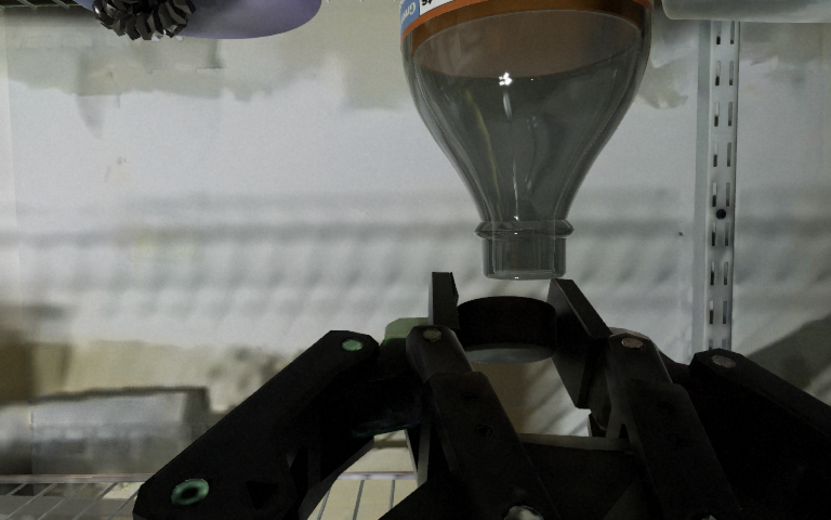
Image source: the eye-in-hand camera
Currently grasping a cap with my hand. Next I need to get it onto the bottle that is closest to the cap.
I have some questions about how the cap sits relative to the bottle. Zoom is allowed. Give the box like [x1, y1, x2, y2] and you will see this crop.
[440, 210, 640, 410]
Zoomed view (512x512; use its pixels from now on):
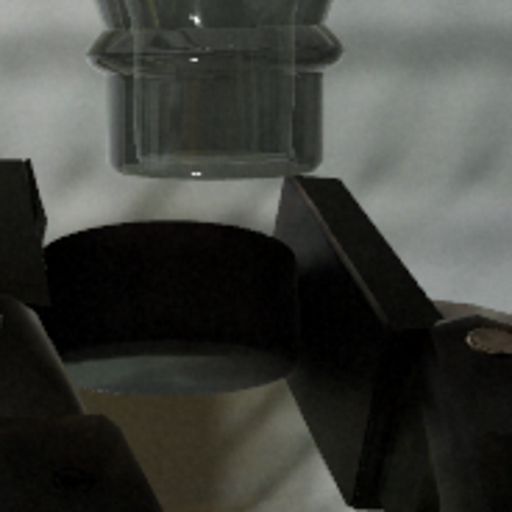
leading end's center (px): [163, 262]
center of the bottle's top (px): [212, 170]
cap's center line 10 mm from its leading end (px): [165, 346]
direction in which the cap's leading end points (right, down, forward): [0.04, -0.92, 0.39]
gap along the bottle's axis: 10.7 mm
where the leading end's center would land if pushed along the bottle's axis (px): [163, 170]
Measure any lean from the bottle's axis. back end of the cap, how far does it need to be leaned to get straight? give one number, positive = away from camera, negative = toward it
+27°
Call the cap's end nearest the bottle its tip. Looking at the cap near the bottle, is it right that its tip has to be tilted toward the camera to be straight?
Yes
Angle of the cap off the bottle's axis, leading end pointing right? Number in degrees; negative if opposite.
-2
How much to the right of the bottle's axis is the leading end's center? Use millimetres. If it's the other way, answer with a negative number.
-5.6
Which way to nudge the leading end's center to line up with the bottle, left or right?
right
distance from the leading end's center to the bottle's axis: 5.6 mm
